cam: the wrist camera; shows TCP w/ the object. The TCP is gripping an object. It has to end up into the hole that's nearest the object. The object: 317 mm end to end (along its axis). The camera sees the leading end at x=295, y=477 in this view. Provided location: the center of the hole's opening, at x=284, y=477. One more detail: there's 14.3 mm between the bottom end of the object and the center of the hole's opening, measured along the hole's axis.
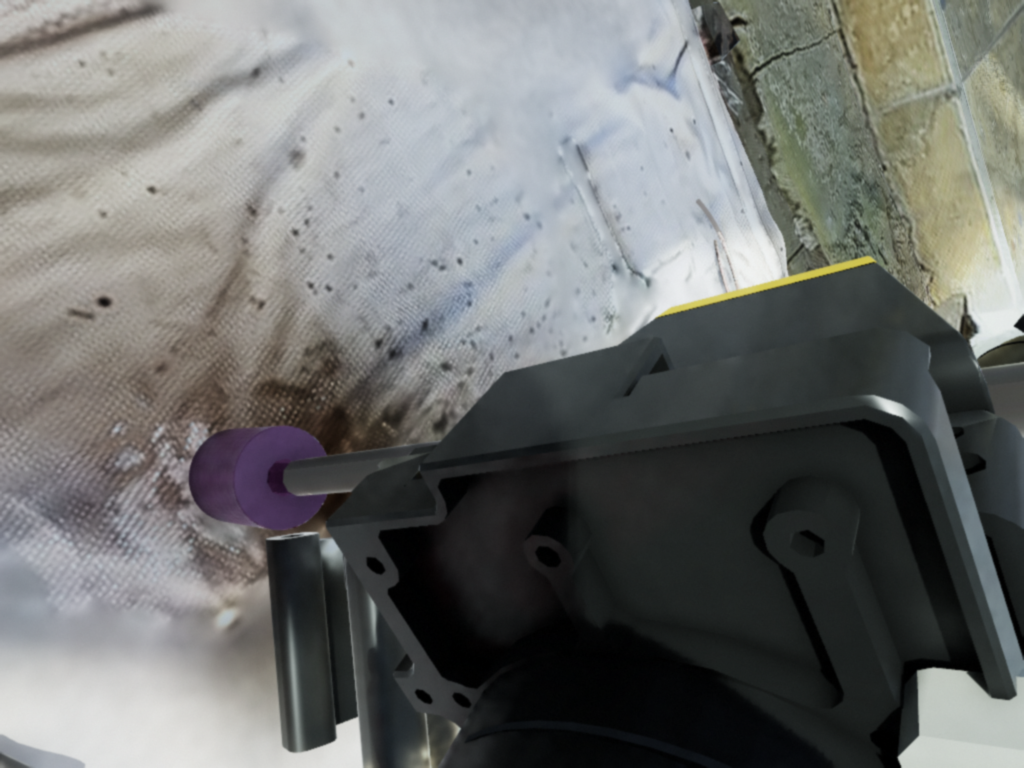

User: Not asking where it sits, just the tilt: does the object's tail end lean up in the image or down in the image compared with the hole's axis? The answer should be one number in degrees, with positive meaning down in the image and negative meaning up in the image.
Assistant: -4

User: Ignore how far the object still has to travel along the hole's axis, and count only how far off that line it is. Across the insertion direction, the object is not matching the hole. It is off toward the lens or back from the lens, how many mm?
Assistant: Toward the lens, 2.9 mm.

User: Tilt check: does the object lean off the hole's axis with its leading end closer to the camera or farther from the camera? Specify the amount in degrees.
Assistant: 6° closer

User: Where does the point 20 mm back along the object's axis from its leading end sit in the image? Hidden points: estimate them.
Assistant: x=331, y=474

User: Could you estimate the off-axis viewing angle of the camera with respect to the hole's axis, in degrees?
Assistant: 26

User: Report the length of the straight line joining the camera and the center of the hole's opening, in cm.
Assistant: 28.1 cm

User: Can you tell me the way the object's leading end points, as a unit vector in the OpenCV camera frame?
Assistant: [-0.74, 0.13, 0.65]

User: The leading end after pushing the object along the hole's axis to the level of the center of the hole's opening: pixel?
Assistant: x=276, y=476

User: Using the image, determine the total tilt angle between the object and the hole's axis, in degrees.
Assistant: 8
